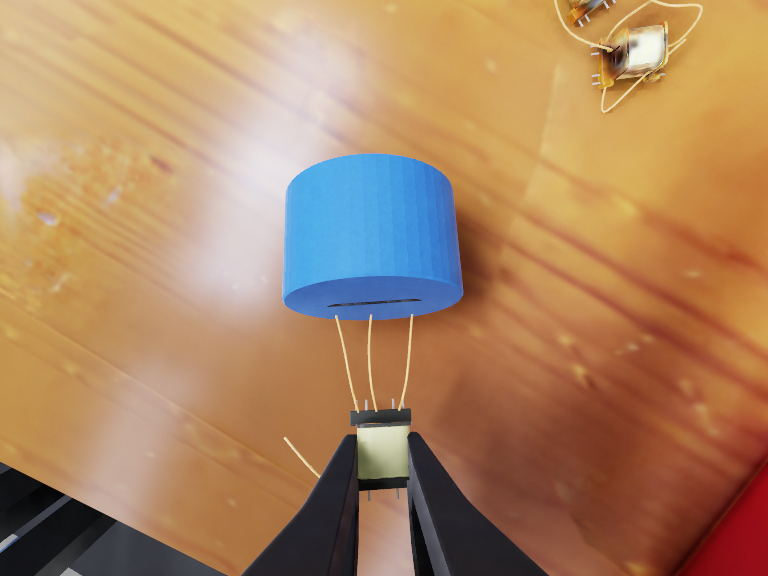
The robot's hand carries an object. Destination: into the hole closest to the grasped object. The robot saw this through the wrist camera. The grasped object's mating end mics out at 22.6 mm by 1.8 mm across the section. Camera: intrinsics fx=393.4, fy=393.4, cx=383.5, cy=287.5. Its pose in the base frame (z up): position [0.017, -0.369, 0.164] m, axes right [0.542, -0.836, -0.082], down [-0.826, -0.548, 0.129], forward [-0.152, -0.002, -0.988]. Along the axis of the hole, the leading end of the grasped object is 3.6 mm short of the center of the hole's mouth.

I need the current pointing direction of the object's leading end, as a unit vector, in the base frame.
[0.72, 0.56, -0.42]
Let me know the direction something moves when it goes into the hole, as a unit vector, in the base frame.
[0.73, 0.56, -0.39]
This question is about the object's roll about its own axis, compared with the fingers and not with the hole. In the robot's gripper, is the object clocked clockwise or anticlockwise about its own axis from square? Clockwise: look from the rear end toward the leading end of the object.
clockwise
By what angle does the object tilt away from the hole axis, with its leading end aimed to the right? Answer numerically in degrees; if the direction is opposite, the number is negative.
0
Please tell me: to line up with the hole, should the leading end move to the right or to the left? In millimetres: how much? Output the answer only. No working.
0.2 mm left
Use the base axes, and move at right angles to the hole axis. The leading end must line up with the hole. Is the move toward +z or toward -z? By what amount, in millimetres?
0.3 mm -z
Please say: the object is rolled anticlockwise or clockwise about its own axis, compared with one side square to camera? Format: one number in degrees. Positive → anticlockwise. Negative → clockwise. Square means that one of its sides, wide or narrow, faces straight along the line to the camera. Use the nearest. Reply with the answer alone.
-6
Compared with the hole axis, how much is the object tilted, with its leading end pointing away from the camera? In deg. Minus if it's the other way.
1
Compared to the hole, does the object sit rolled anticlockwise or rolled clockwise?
clockwise
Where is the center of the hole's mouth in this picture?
(373,302)
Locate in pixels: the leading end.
(374,314)
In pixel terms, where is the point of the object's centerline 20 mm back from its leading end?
(377,386)
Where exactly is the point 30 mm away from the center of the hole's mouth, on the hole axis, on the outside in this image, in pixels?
(377,410)
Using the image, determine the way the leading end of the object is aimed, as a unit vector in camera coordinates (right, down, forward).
[-0.05, -0.95, 0.30]
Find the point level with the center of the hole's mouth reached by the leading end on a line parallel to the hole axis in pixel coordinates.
(374,302)
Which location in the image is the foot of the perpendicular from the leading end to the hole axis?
(374,314)
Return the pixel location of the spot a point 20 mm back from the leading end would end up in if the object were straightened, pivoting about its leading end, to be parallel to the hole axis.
(377,386)
